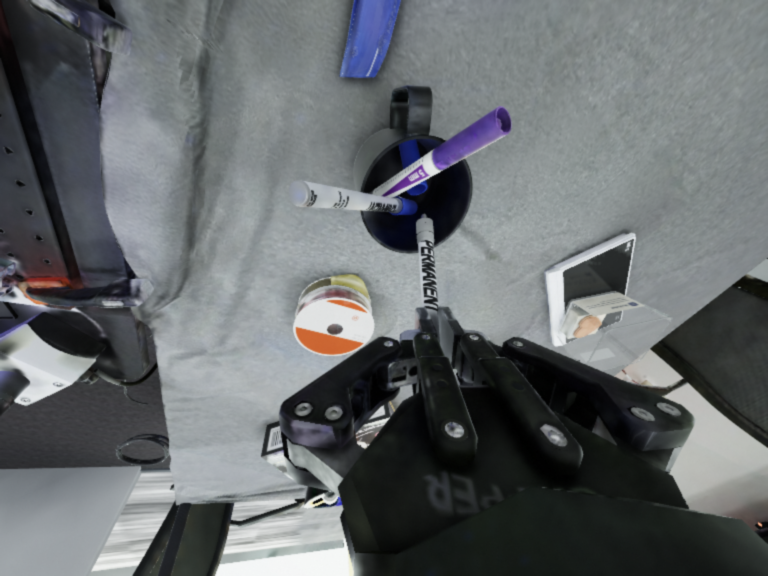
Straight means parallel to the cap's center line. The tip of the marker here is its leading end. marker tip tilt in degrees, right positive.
7

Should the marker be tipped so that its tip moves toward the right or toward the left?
Its tip should move toward the left.

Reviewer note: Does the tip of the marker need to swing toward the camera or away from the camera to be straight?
The tip needs to swing 11° toward the camera.

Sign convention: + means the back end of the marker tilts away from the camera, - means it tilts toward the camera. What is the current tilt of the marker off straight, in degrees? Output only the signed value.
-11

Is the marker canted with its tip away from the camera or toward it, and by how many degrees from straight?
Tip away from the camera, 11°

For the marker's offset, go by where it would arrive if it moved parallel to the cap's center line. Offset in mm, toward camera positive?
5 mm

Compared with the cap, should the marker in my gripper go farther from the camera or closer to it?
It should go farther from the camera.

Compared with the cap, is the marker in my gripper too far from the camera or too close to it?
It's too close to the camera.
